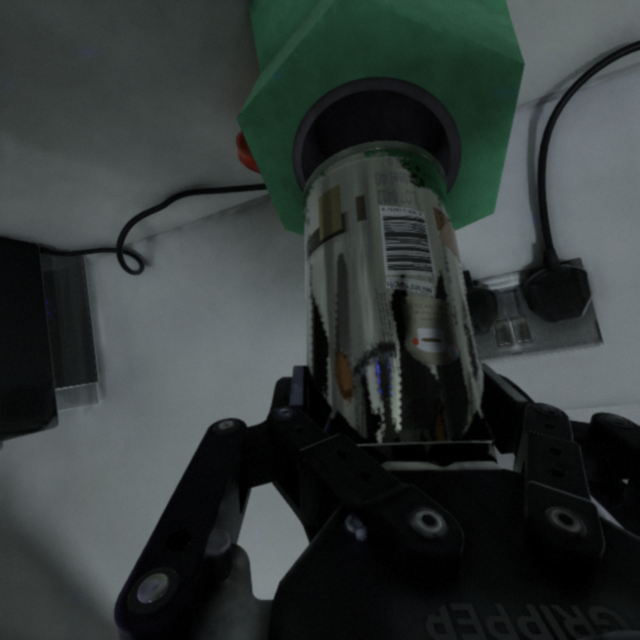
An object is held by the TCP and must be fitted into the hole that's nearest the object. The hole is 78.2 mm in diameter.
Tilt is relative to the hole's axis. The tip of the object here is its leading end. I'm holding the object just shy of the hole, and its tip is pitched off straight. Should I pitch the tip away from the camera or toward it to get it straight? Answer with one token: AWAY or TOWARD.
AWAY
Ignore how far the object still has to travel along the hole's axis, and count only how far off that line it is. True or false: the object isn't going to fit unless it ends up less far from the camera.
True
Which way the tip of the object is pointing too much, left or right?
It points too much to the left.
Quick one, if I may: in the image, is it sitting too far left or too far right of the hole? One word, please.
right
